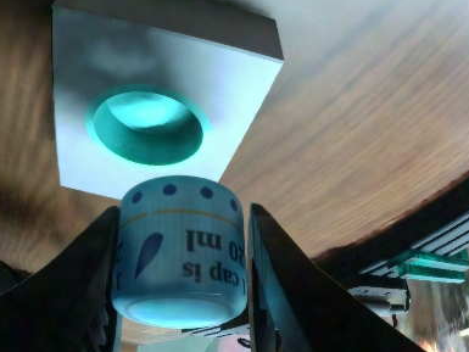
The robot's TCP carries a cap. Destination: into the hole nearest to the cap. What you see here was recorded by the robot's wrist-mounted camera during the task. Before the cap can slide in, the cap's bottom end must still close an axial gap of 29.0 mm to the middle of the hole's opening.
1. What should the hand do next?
Swing the cap's back end 4° left and 6° away from the camera, pivoting on its leading end. Shift the cap 13.6 mm left and 3.3 mm away from the camera. Then slide it straight in.
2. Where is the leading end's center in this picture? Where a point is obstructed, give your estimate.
(180, 211)
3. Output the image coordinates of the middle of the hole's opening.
(147, 132)
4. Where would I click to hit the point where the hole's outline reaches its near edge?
(151, 92)
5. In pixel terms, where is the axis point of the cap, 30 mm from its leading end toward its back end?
(178, 314)
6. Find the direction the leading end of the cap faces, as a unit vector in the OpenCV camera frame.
[0.01, -0.65, 0.76]
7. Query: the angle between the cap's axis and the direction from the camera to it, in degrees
56°
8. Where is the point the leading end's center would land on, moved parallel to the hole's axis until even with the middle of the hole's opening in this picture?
(189, 132)
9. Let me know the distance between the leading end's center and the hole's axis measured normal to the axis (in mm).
14.0 mm
